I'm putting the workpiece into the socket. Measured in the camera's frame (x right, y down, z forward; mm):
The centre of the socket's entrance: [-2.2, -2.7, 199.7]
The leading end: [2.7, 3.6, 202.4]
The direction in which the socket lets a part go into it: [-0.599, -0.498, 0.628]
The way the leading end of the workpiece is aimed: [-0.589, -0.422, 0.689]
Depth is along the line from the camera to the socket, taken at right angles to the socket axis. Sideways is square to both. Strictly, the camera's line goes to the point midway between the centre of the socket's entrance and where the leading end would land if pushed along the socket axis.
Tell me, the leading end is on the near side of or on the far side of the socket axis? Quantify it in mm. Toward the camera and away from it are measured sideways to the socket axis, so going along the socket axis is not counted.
far side, 7.0 mm
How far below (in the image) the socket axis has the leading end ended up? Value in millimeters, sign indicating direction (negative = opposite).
1.7
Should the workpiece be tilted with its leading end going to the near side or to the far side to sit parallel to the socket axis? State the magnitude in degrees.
near side, 5°
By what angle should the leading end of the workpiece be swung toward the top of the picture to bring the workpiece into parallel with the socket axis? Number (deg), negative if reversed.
3
